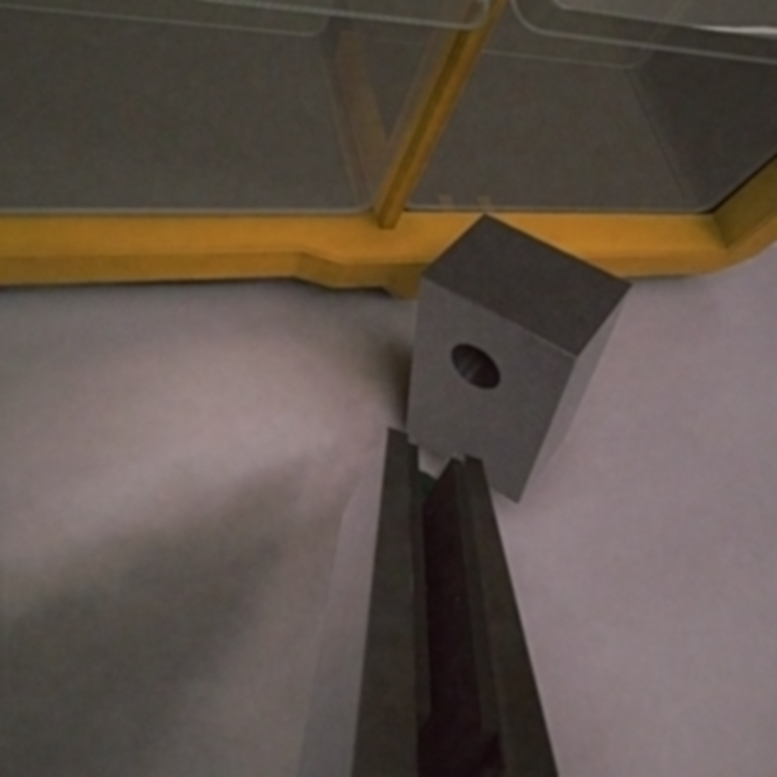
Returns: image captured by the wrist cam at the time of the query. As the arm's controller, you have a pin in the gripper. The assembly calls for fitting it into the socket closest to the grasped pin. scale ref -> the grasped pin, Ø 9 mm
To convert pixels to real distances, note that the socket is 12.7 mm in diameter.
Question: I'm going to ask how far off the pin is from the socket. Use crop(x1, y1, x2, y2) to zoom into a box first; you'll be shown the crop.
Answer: crop(360, 320, 600, 560)
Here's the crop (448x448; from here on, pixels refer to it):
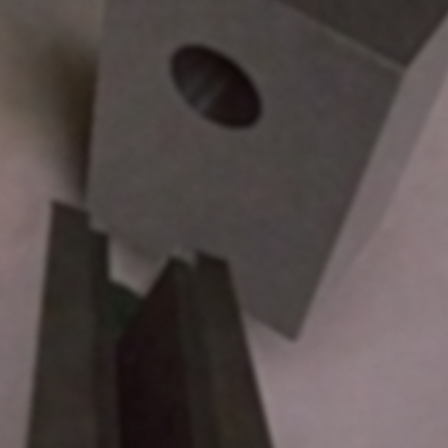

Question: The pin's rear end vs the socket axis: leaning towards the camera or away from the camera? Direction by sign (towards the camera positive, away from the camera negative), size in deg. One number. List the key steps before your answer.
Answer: If it were straight, the pin would be seen about 61° from end-on
It's seen about 62° from end-on
Its rear end leans 62 - 61 = 1° away from the camera, so its leading end points towards the camera
=> -1

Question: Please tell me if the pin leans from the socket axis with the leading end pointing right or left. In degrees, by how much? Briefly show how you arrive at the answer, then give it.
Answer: Leading end at (179, 247)
10 mm back along its center line: (126, 310)
If it were straight, that would be at (127, 310)
The difference has a component of 0.6 px left
At about 9.45 px/mm, that's 0.6 / 9.45 = 0.1 mm
Its rear end leans asin(0.1 / 10) = 1° that way, so its leading end points right
=> 1° right

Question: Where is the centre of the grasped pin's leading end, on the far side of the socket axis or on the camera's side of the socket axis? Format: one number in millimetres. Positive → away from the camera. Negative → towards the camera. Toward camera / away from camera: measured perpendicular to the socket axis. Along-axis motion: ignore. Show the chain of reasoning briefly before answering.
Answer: Leading end at (179, 247), socket at (215, 87)
Gap along the axis ≈ 17.8 mm
Pushed straight in, it lands at (262, 145)
Its miss has a component of 14.4 px away from the camera
Scale that way ≈ 4.99 px/mm
Offset = 14.4 / 4.99 = 2.9 mm
=> 2.9
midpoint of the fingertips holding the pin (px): (93, 321)
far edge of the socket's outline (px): (196, 112)
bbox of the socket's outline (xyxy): [169, 43, 262, 129]
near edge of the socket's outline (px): (235, 61)
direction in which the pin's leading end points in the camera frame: [0.61, -0.63, 0.48]
